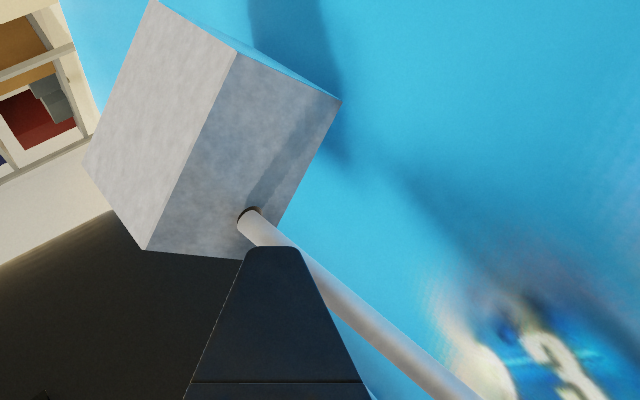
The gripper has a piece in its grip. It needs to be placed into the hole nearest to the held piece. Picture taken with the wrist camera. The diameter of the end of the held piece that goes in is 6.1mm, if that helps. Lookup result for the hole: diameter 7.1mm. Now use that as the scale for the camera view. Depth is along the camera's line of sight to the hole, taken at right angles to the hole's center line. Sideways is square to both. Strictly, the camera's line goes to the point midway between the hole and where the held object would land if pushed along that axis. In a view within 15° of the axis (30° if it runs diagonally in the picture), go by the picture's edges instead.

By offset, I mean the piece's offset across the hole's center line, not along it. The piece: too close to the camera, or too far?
Too close
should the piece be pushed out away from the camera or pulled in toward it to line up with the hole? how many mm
pushed out away from the camera, 1.6 mm
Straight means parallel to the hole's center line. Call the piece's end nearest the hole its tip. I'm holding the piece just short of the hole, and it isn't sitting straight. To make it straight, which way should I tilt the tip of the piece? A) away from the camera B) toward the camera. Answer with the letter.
A
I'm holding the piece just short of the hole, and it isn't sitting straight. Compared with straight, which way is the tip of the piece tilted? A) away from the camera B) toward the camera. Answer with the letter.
B
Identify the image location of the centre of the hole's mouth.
(250, 218)
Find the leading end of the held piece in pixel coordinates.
(245, 219)
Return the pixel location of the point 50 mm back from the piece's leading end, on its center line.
(414, 362)
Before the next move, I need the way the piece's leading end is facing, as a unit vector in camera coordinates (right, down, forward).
[-0.72, -0.55, 0.43]
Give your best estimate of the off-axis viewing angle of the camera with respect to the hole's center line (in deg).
47°
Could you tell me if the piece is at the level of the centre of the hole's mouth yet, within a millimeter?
Yes
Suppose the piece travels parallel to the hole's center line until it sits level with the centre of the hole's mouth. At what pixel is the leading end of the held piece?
(244, 217)
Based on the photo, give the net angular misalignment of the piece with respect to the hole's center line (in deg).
14°
